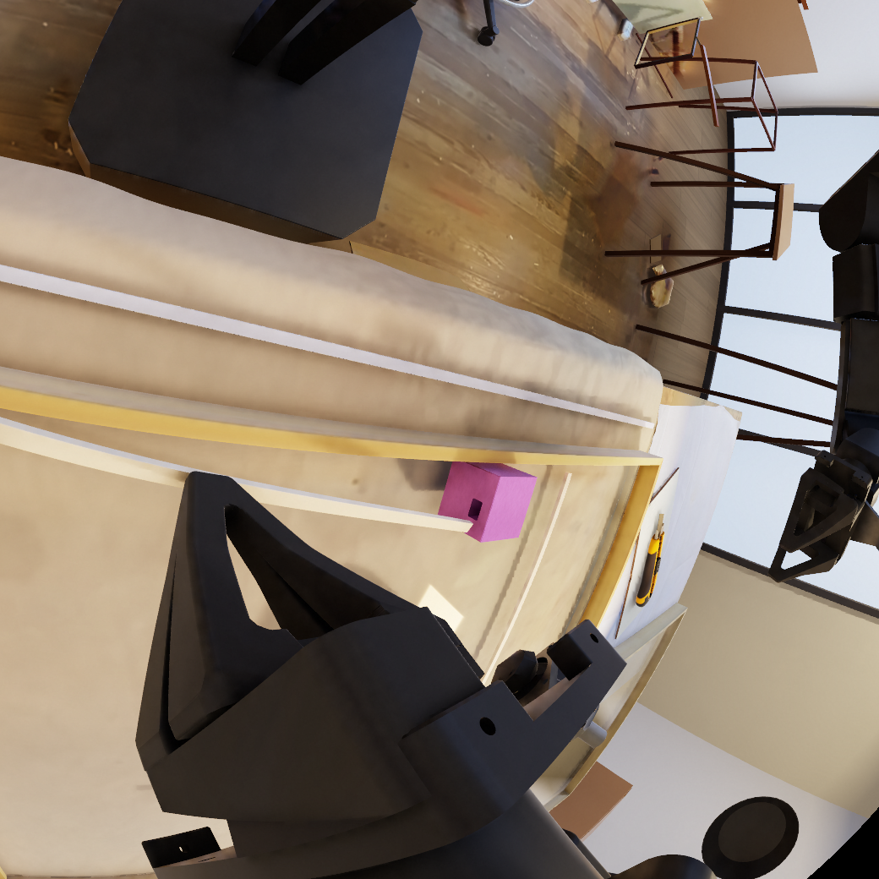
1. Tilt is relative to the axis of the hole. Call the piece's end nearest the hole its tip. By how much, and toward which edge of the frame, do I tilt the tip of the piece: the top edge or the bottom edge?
5° toward the top edge
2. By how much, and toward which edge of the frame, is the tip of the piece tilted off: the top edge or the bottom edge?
5° toward the bottom edge
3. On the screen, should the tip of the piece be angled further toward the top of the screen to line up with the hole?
Yes
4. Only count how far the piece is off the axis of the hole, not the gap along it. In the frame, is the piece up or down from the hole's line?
It's down from the line in the frame.
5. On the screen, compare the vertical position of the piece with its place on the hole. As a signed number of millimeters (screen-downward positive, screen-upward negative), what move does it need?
-8.9 mm
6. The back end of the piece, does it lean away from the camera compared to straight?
No
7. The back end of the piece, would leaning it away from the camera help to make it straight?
Yes
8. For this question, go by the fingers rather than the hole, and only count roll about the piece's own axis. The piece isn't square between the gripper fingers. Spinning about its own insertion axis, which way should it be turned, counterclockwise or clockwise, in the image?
clockwise
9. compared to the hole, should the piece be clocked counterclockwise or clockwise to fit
counterclockwise
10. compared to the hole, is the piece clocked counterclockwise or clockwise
clockwise
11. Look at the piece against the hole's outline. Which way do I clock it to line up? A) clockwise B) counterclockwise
B
